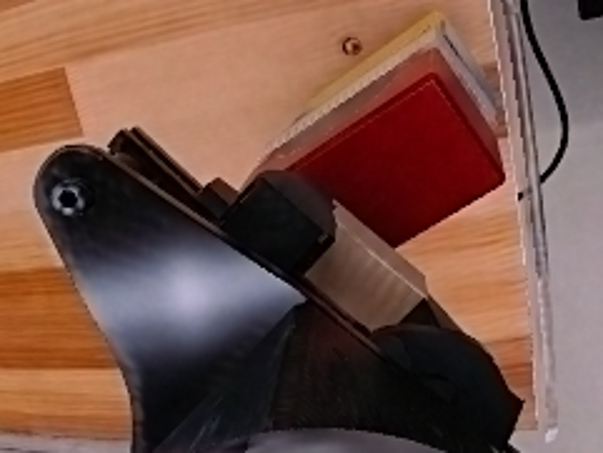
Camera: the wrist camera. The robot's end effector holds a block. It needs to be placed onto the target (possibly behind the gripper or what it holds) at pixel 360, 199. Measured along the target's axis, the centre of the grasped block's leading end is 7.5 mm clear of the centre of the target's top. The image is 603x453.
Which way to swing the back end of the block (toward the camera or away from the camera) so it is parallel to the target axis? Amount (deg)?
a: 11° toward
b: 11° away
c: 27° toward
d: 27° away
b
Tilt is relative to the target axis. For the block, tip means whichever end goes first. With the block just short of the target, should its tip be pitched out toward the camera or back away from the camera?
Out toward the camera
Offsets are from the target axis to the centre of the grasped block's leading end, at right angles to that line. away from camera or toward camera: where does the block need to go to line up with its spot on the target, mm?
toward camera, 18.6 mm
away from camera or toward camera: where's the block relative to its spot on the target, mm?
away from camera, 18.6 mm
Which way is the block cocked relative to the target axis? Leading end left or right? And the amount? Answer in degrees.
left, 1°
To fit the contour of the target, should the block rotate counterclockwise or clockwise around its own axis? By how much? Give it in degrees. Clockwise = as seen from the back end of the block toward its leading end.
clockwise, 14°
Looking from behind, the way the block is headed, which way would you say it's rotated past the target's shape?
Counterclockwise.
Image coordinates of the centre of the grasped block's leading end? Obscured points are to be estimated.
(335, 283)
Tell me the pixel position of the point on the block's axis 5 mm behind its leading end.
(334, 291)
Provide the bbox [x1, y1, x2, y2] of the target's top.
[220, 71, 510, 306]
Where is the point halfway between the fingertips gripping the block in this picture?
(340, 278)
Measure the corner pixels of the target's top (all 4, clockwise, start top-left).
(220, 213), (434, 71), (510, 182), (297, 306)
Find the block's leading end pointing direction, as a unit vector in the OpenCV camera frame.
[0.04, -0.15, 0.99]
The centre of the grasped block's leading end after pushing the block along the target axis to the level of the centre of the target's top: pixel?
(340, 267)
